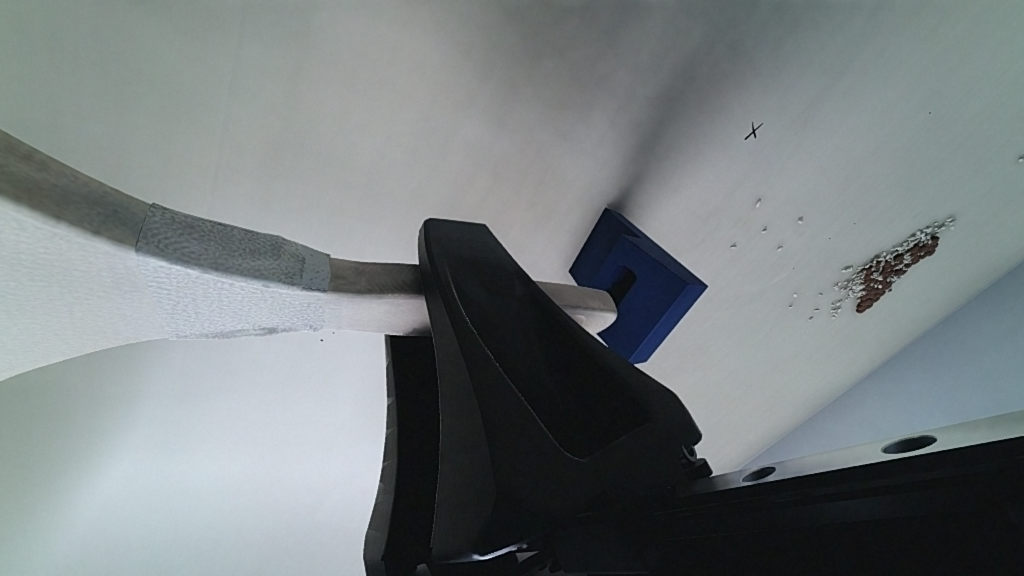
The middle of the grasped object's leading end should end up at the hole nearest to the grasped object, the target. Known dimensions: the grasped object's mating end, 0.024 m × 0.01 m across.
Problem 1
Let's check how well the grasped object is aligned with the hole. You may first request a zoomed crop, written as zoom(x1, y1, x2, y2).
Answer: zoom(490, 230, 670, 410)
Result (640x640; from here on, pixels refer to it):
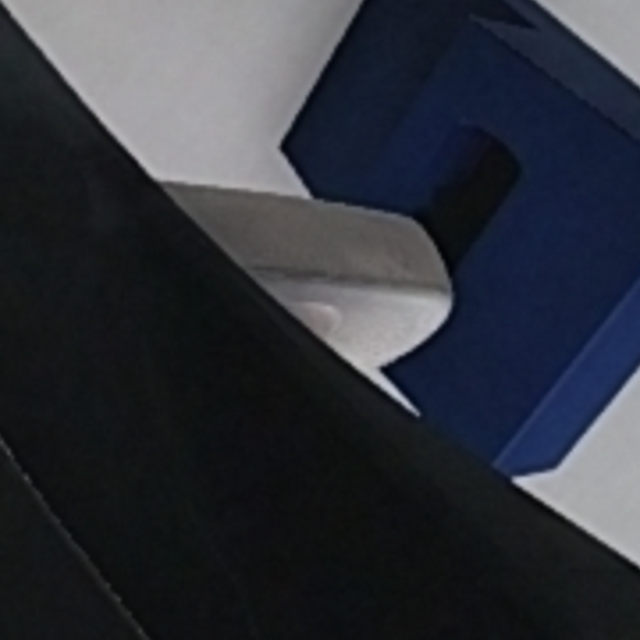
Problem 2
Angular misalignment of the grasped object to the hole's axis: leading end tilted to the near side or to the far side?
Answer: near side
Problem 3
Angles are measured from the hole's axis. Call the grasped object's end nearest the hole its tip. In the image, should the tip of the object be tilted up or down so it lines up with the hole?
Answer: up
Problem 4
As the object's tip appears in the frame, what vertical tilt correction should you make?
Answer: Tip tilted up
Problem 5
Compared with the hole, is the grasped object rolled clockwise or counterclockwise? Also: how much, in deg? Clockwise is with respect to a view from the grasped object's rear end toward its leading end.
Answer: clockwise, 20 degrees
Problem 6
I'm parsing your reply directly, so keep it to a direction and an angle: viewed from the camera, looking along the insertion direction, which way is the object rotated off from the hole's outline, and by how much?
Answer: clockwise 20°
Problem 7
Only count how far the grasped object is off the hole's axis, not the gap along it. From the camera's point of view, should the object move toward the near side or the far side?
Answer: Toward the far side.
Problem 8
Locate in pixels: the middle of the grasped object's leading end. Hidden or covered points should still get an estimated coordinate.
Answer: (403, 311)
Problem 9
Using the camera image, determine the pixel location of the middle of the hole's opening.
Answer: (437, 221)
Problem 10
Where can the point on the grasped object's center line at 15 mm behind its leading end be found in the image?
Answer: (310, 302)
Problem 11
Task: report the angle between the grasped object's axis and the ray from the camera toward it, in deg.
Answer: 39 degrees
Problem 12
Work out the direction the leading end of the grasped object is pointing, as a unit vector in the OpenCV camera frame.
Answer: [0.81, 0.11, 0.58]
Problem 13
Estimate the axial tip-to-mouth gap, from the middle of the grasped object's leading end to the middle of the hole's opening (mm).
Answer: 12.7 mm
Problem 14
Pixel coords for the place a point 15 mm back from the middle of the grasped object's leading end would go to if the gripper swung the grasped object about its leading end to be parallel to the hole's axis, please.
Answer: (316, 314)
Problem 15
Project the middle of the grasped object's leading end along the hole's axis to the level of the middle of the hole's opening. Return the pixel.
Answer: (467, 308)
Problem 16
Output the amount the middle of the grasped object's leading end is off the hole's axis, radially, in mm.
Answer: 11.3 mm
